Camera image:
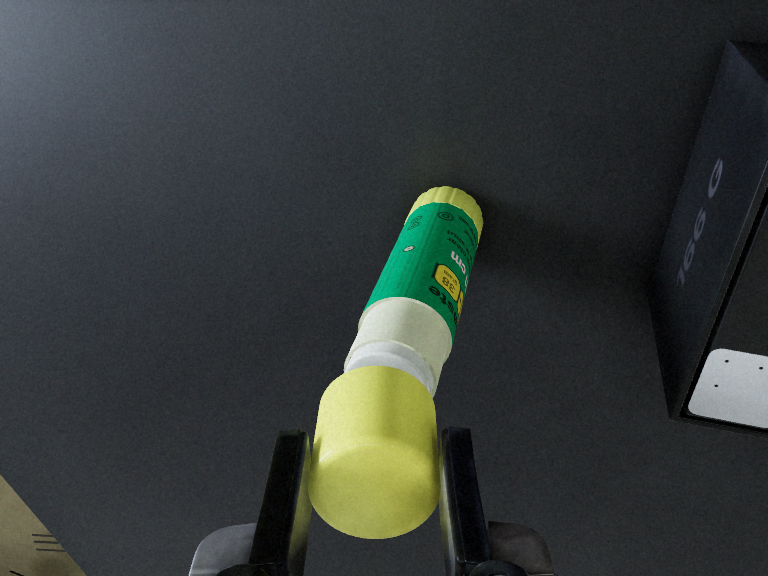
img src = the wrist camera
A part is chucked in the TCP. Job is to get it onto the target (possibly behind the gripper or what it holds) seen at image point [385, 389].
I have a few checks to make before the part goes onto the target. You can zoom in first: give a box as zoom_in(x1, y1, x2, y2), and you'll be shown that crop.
zoom_in(240, 280, 510, 550)
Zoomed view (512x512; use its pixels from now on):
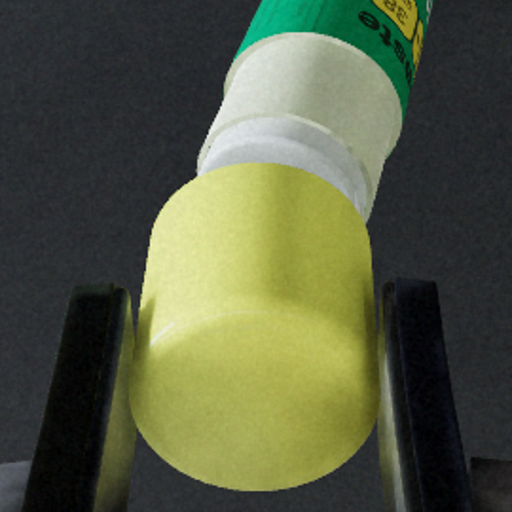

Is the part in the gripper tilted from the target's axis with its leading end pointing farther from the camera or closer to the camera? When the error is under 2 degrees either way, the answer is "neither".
Farther

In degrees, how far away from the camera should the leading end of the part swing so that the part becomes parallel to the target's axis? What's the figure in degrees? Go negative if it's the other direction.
-8

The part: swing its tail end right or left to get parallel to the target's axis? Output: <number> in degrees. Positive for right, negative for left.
-11

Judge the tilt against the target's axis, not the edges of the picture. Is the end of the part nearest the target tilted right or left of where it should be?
left

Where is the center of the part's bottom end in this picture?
(260, 253)

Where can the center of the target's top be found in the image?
(276, 207)

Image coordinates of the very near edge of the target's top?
(298, 144)

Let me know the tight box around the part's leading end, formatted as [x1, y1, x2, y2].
[150, 161, 370, 338]

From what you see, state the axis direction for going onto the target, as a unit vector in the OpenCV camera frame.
[0.23, -0.51, 0.83]

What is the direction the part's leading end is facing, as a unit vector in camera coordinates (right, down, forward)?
[0.02, -0.46, 0.89]

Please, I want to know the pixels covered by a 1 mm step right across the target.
6.9

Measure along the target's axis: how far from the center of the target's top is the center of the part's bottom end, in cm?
0.99 cm

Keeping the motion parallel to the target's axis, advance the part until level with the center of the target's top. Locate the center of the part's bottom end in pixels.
(276, 208)

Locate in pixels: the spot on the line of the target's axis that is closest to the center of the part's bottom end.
(259, 252)

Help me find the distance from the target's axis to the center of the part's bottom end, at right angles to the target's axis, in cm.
0.01
